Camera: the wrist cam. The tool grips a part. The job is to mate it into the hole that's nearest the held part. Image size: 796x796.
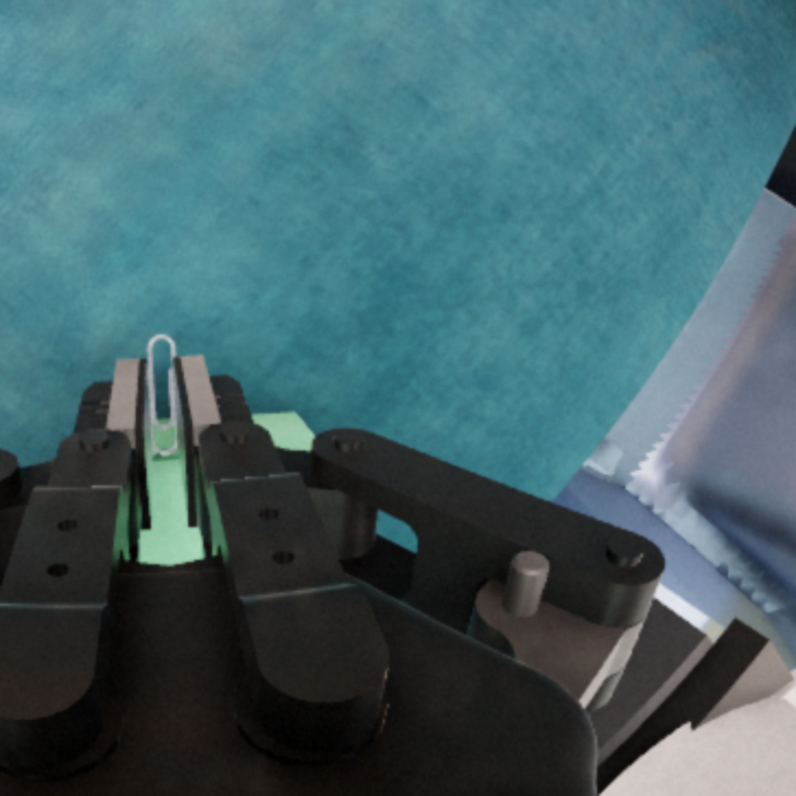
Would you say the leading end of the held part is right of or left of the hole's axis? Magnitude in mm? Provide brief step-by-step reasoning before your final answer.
Leading end at (165, 454), hole at (172, 451)
Gap along the axis ≈ 1.9 mm
Pushed straight in, it lands at (165, 462)
Its miss has a component of 6.9 px left
Scale that way ≈ 4.21 px/mm
Offset = 6.9 / 4.21 = 1.6 mm
So: 1.6 mm left
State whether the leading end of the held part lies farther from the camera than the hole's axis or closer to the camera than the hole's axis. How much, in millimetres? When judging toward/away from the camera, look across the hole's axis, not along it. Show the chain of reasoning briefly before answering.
Leading end at (165, 454), hole at (172, 451)
Gap along the axis ≈ 1.9 mm
Pushed straight in, it lands at (165, 462)
Its miss has a component of 10.3 px closer to the camera
Scale that way ≈ 1.21 px/mm
Offset = 10.3 / 1.21 = 8.5 mm
So: 8.5 mm closer
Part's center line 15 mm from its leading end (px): (161, 391)
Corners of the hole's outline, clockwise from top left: (147, 449), (196, 447), (197, 454), (146, 456)
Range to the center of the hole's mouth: 17.0 cm
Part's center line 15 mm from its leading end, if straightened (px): (162, 391)
